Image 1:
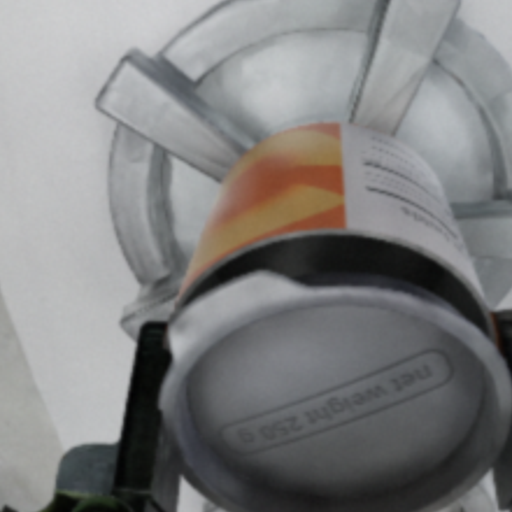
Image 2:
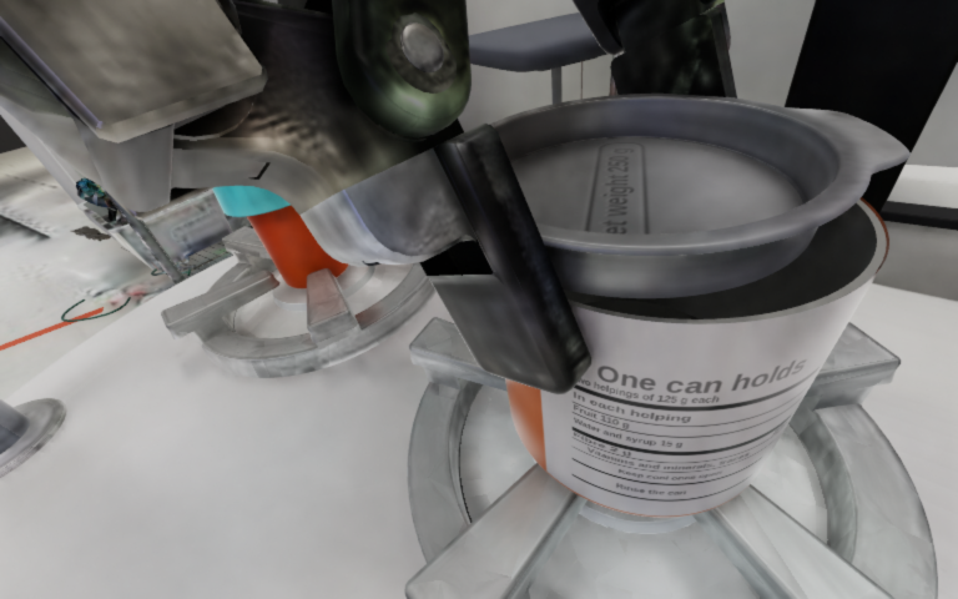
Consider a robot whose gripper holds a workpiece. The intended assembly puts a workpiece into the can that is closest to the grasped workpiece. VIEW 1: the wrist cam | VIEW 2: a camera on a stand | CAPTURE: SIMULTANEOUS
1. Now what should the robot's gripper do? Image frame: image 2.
Move the workpiece 6 mm right and 1 mm closer to the camera. Then push it straight in.
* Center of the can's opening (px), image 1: (330, 373)
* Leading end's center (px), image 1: (336, 402)
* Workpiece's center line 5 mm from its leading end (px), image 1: (336, 420)
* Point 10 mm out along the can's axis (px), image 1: (330, 410)
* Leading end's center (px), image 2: (618, 195)
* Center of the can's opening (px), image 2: (652, 208)
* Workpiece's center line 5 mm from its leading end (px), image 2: (621, 170)
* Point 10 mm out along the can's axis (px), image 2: (660, 154)
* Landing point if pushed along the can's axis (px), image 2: (618, 204)
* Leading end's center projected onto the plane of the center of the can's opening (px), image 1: (336, 396)
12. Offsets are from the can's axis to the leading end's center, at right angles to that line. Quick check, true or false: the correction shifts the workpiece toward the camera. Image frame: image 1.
True
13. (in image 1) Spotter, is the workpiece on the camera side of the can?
No
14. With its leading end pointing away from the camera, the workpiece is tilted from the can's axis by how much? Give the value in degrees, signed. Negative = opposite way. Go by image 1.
+2
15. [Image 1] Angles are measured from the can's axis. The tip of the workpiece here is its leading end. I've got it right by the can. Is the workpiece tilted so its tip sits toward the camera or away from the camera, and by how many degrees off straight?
Tip away from the camera, 2°
